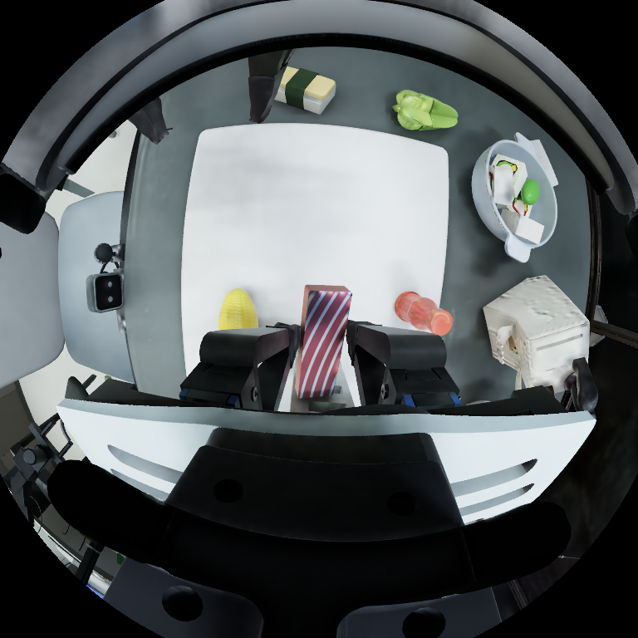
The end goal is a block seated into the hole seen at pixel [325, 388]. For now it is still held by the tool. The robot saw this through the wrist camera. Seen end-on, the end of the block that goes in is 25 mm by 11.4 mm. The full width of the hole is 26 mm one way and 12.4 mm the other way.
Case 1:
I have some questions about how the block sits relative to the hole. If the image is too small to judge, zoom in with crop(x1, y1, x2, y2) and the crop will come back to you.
crop(210, 280, 380, 450)
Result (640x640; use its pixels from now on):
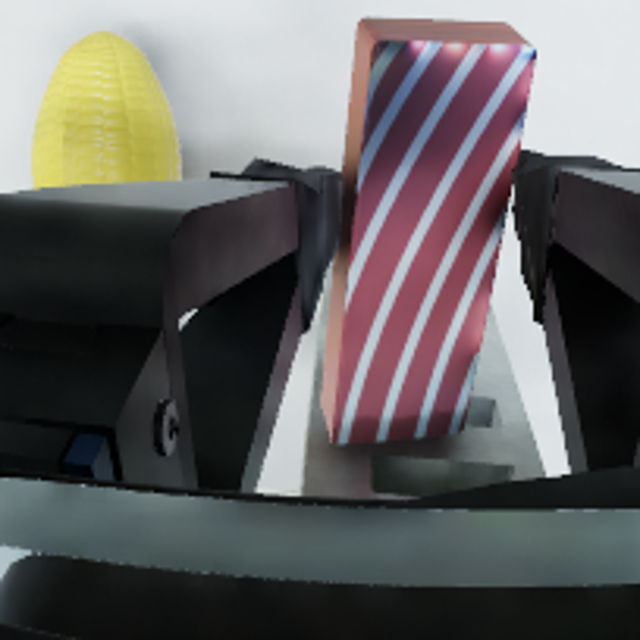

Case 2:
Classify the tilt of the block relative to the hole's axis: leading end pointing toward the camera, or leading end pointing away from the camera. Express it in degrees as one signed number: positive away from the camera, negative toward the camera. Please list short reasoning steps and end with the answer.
If it were straight, the block would be seen about 60° from end-on
It's seen about 48° from end-on
Its back end leans 60 - 48 = 12° toward the camera, so its leading end points away from the camera
So: 12

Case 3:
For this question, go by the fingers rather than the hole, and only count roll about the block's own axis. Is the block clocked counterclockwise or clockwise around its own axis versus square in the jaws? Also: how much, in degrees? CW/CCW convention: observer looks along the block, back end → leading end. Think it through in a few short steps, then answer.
Across its leading end, its midline runs from (325, 425) to (455, 415)
Square in the fingers, that would run from (324, 412) to (457, 428)
So it's rolled about 17° counterclockwise
So: counterclockwise, 17 degrees

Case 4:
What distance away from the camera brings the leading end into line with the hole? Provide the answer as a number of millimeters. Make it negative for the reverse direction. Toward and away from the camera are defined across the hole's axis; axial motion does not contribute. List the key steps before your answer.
Leading end at (391, 420), hole at (435, 407)
Gap along the axis ≈ 2.3 mm
Pushed straight in, it lands at (389, 431)
Its miss has a component of 30.0 px toward the camera
Scale that way ≈ 2.51 px/mm
Offset = 30.0 / 2.51 = 12.0 mm
So: 12.0

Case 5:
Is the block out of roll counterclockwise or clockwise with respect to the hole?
counterclockwise

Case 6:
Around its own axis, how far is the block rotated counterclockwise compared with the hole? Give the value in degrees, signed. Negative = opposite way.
14

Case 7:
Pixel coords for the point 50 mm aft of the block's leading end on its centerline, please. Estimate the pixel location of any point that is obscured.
(425, 185)

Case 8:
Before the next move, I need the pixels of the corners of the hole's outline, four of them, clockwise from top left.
(370, 387), (495, 398), (503, 428), (370, 417)

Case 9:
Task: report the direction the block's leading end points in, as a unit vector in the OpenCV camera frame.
[-0.12, 0.90, 0.42]

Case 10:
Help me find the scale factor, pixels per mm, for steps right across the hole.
5.0

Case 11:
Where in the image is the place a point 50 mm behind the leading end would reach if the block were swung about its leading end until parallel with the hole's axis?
(428, 163)
